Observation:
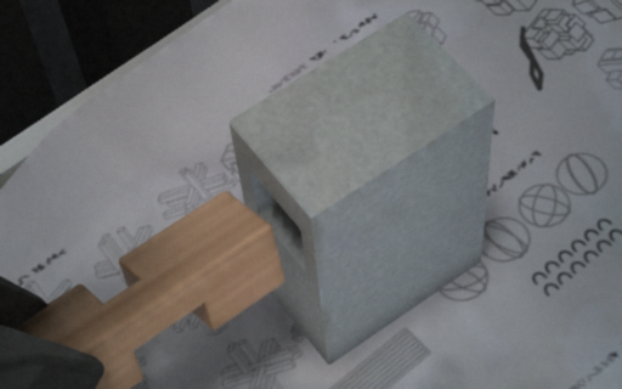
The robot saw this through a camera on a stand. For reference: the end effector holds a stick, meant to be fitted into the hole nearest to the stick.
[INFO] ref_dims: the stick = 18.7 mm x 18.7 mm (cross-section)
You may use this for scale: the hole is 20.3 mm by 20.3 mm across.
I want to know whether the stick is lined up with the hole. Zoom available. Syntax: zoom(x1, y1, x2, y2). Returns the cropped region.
zoom(40, 19, 410, 389)
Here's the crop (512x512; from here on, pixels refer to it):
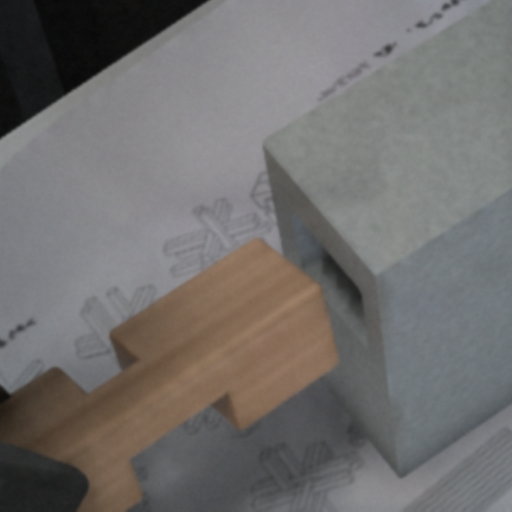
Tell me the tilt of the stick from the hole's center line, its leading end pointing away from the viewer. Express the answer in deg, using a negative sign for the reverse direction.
7
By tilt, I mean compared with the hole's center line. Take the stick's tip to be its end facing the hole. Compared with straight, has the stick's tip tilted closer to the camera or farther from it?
Farther from the camera.
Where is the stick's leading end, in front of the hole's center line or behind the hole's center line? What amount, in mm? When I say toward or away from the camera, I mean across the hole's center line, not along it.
in front, 1.7 mm
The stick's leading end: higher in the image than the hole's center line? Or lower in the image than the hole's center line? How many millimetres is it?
higher, 0.3 mm
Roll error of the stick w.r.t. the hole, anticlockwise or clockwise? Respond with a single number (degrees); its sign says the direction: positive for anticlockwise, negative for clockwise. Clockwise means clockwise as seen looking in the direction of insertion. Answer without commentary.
16
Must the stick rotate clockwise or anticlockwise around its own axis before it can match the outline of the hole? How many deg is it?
clockwise, 16°
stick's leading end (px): (300, 298)
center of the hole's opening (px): (330, 281)
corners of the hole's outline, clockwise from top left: (291, 208), (361, 291), (369, 352), (302, 272)
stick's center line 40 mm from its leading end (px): (103, 429)
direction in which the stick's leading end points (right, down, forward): [0.77, -0.51, 0.39]
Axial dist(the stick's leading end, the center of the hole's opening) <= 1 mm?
no
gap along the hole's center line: 6.5 mm
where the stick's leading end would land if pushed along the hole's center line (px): (331, 278)
